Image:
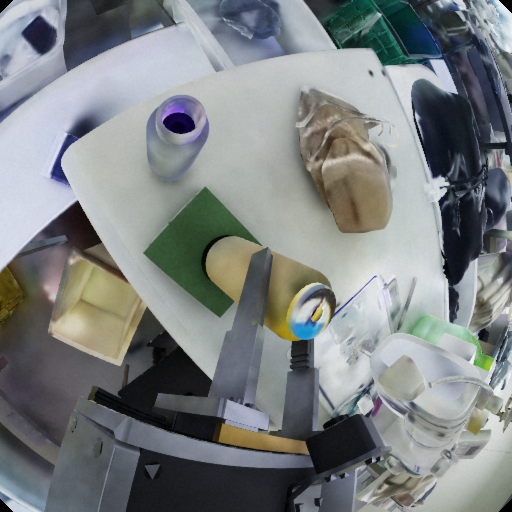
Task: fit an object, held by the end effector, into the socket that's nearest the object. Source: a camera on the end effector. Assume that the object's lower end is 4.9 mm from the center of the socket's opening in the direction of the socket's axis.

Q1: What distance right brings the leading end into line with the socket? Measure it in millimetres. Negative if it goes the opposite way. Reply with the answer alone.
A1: -0.5

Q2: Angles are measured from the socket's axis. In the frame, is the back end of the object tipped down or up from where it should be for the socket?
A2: down

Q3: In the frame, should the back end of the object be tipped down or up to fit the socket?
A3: up

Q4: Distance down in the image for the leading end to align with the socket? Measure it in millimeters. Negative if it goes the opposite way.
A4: 0.8

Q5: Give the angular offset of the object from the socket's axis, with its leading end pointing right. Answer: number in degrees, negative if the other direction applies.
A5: -8

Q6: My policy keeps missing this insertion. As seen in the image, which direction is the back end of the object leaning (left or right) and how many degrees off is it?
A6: Right, 8 degrees
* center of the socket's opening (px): (227, 261)
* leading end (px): (229, 261)
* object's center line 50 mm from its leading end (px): (256, 278)
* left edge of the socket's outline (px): (201, 263)
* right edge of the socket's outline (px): (251, 259)
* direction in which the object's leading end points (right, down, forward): [-0.51, -0.24, 0.83]
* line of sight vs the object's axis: 29°
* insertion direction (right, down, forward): [-0.38, -0.16, 0.91]
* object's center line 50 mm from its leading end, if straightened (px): (247, 273)
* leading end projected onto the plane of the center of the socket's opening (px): (227, 260)
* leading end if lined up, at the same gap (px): (228, 262)
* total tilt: 10°
